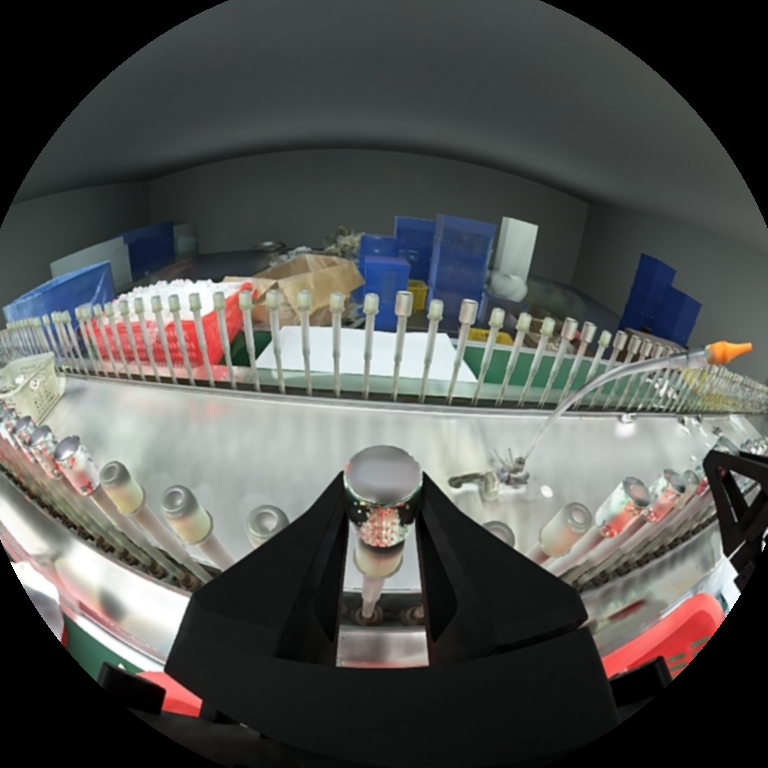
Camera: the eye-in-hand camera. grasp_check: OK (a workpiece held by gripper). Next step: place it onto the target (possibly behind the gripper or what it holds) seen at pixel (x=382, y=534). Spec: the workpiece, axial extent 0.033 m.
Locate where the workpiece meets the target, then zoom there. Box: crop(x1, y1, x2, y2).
crop(280, 440, 420, 580)
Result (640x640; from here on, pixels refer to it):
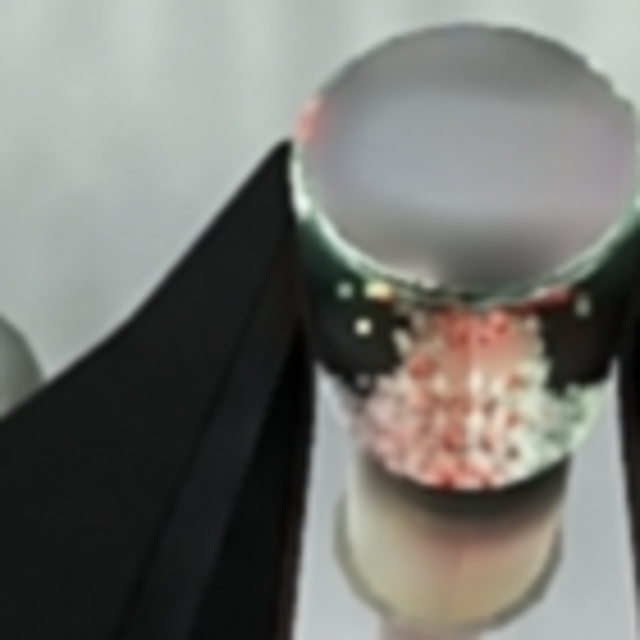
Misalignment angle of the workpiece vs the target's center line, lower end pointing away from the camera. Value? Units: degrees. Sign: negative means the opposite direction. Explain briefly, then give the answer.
If it were straight, the workpiece would be seen about 29° from end-on
It's seen about 28° from end-on
Its upper end leans 29 - 28 = 1° towards the camera, so its lower end points away from the camera
Answer: +1
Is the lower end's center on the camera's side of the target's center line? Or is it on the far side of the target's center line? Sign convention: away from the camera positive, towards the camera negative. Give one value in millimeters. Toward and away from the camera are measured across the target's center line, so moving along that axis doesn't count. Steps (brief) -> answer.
Lower end at [466, 359], target at [467, 432]
Gap along the axis ≈ 5.6 mm
Pushed straight on, it lands at [461, 387]
Its miss has a component of 43.6 px away from the camera
Scale that way ≈ 9.47 px/mm
Offset = 43.6 / 9.47 = 4.6 mm
Answer: +4.6
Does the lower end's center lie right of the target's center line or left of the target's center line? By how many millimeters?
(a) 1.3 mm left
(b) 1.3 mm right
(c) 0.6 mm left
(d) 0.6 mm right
a
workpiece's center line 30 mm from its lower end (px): [471, 166]
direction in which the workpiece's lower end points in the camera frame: [-0.02, 0.81, 0.58]
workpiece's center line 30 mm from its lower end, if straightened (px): [499, 162]
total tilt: 4°
